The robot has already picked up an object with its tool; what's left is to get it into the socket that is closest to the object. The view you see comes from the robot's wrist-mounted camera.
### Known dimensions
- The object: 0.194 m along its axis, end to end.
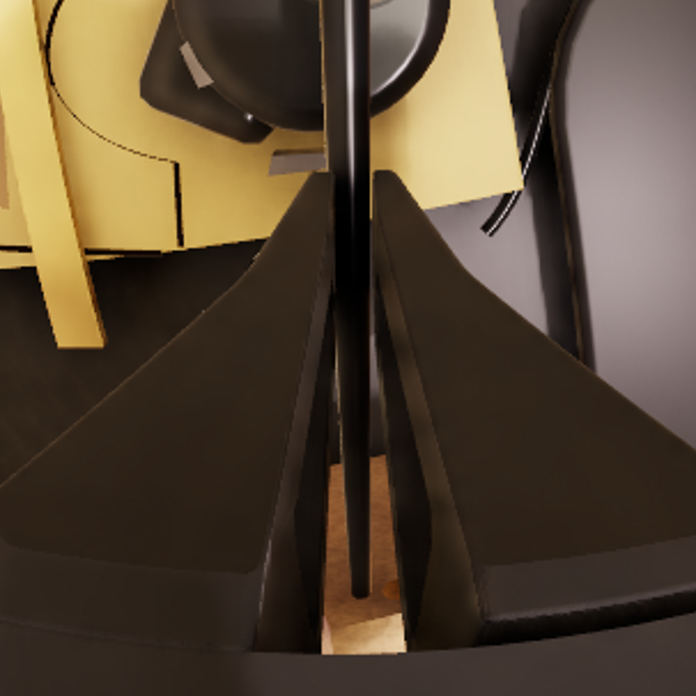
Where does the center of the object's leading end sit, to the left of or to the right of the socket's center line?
left

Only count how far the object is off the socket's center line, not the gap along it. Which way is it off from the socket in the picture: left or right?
Left

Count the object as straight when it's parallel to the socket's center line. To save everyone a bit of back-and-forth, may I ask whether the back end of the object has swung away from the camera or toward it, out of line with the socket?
Toward

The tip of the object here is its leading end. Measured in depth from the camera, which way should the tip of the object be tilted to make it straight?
Toward the camera

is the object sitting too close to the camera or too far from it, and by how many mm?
too close to the camera, 2.3 mm

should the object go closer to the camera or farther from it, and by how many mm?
farther from the camera, 2.3 mm

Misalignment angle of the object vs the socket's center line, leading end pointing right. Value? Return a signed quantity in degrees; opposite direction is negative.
-4

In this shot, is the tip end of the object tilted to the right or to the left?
It's tilted to the left.

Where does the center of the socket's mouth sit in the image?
[399, 589]

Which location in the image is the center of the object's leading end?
[360, 592]

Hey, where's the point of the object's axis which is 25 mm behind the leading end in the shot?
[358, 487]

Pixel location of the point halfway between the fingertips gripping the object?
[353, 201]

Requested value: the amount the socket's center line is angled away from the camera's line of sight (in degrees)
49

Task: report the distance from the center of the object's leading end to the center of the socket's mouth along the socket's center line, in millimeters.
2.1

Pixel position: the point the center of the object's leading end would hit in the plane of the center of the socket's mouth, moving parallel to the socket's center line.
[361, 600]

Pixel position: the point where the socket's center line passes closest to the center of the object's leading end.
[399, 581]
